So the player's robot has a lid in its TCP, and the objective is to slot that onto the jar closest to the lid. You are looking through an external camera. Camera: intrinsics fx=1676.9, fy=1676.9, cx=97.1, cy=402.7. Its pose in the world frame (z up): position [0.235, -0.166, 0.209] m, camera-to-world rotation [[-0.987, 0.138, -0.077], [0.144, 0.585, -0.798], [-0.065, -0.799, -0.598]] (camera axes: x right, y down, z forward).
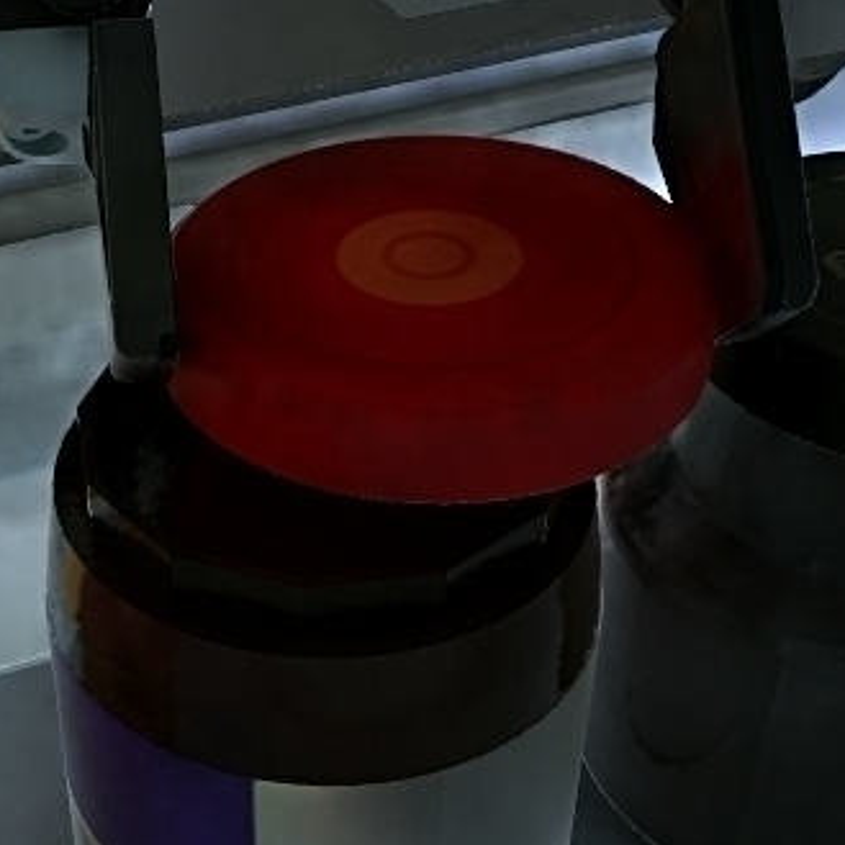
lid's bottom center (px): (426, 335)
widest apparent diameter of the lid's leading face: 554 px
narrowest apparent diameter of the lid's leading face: 302 px
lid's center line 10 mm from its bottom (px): (428, 263)
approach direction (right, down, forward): [0.06, 0.80, 0.60]
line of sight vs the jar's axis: 53°
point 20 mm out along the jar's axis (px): (321, 274)
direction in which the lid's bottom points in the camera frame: [0.09, 0.81, 0.58]
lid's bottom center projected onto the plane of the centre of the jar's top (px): (424, 370)

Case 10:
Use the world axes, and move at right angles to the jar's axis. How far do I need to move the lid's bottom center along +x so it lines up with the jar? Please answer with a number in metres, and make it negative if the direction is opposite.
0.0146

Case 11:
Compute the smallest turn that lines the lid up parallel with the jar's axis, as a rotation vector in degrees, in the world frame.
[-1, -1, 0]

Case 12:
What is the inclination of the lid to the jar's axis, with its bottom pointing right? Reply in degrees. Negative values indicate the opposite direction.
1

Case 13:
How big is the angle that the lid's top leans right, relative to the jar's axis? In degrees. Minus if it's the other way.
-1

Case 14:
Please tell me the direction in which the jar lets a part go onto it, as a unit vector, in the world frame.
[0.00, 0.00, -1.00]

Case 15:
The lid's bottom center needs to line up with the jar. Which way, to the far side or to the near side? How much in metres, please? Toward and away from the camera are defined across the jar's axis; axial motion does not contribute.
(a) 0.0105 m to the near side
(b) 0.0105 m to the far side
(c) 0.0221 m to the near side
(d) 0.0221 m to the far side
a

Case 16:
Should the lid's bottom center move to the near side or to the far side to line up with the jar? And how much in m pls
near side, 0.0105 m
